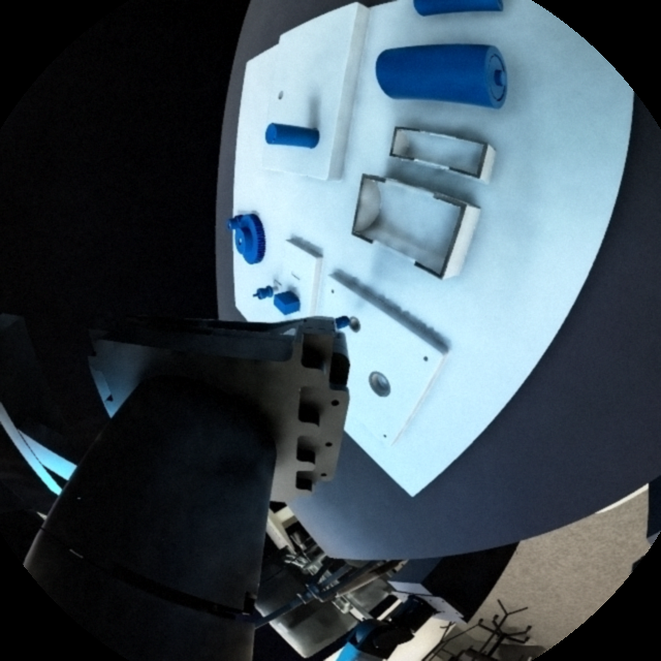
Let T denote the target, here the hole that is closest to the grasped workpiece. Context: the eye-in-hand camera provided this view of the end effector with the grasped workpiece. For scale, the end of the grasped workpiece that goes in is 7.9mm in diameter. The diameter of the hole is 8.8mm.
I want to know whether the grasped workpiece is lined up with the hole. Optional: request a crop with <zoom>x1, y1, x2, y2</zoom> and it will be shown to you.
<zoom>300, 260, 410, 370</zoom>
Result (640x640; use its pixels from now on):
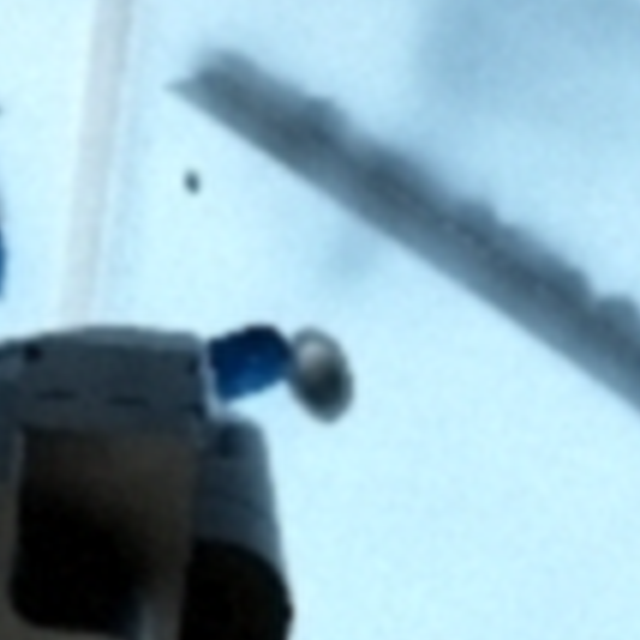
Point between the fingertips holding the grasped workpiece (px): (137, 398)
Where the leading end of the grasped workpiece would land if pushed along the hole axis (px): (329, 330)
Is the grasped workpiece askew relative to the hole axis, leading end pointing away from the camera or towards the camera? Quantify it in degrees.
Can't tell exactly from this view: probably between 0° and 31° away. I'd look again from closer, or from another side.
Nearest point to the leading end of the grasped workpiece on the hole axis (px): (256, 400)
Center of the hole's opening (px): (317, 375)
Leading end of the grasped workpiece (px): (267, 354)
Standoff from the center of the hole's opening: 10.9 mm
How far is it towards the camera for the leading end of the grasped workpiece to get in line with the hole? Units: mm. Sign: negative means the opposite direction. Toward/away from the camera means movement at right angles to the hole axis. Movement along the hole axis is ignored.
-5.3
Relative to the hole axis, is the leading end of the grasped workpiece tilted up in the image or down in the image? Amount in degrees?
Down, 1°
